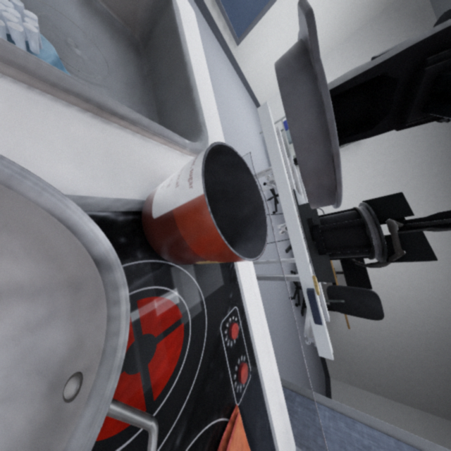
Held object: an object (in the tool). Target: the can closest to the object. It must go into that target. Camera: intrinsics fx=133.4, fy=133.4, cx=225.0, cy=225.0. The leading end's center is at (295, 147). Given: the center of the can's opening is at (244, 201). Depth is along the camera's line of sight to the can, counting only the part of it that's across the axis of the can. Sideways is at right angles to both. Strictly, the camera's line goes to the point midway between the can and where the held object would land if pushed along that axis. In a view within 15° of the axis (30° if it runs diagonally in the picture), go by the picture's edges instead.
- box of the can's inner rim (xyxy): [204, 144, 266, 258]
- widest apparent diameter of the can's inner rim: 119 px
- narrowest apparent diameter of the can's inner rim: 52 px
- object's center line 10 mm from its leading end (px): (320, 135)
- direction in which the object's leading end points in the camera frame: [-0.80, 0.20, 0.57]
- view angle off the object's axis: 88 degrees
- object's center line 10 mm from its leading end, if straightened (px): (319, 134)
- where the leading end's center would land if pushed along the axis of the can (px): (242, 173)

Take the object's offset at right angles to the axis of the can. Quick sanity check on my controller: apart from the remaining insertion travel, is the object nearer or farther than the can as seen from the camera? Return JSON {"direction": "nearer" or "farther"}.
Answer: {"direction": "farther"}

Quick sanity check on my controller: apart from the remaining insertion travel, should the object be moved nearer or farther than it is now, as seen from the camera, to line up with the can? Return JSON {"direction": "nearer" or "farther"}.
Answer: {"direction": "nearer"}
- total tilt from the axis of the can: 1 degree
